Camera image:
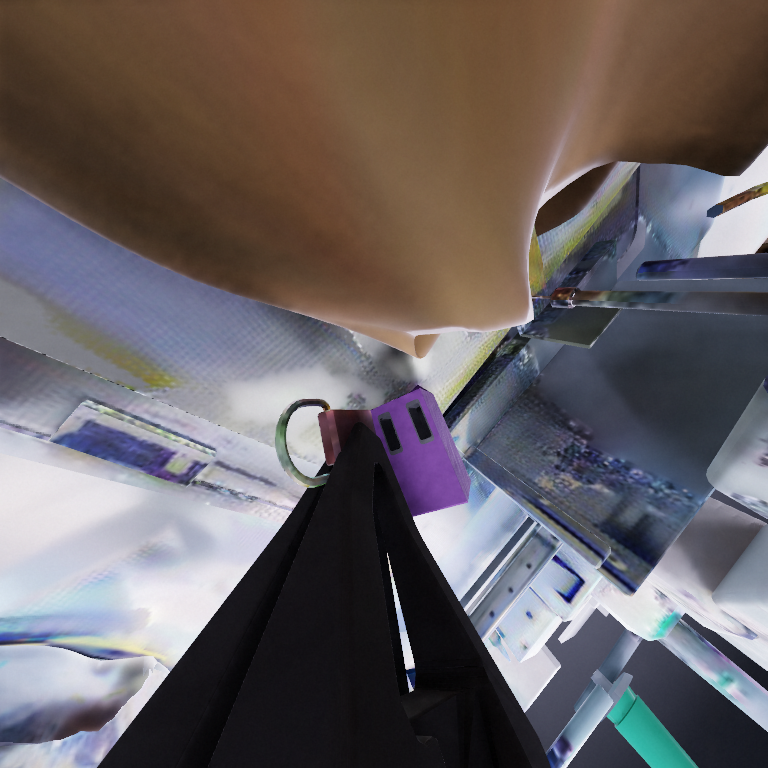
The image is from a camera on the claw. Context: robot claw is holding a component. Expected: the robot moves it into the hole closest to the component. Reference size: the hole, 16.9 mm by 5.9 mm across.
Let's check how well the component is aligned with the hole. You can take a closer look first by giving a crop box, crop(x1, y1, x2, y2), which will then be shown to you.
crop(260, 330, 430, 500)
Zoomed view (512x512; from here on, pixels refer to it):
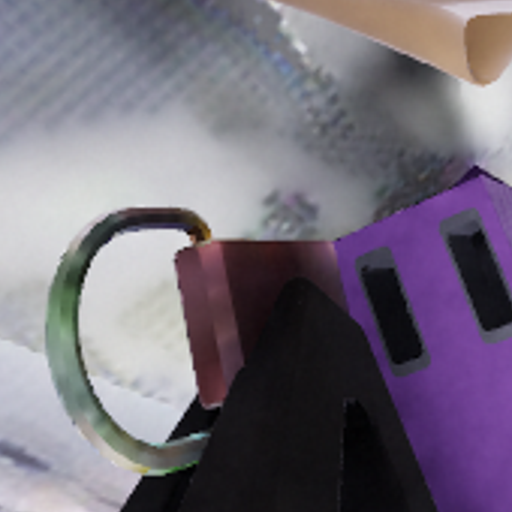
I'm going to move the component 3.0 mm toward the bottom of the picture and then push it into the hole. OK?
Not yet. Turn the component 7° anticlockwise, as seen from its tail end. Then make that move, and slide it straight in.
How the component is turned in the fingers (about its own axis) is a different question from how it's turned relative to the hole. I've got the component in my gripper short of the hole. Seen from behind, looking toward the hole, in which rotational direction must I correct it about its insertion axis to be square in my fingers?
Counter-clockwise
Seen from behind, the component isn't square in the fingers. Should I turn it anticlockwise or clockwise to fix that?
anticlockwise
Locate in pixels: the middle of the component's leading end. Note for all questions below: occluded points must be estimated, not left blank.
[332, 299]
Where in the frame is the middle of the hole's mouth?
[391, 310]
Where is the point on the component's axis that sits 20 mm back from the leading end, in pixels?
[251, 314]
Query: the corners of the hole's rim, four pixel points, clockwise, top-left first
[359, 268], [389, 255], [425, 355], [393, 366]
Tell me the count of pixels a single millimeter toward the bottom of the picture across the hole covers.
6.2
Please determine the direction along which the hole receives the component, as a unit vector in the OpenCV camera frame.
[0.39, 0.13, 0.91]
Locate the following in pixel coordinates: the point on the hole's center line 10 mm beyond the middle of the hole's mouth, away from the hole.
[367, 315]
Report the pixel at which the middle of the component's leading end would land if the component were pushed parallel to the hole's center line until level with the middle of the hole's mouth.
[390, 292]
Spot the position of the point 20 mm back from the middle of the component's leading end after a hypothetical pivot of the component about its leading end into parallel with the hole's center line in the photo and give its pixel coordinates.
[251, 310]
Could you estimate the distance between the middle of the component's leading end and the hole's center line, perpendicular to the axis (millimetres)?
3.0
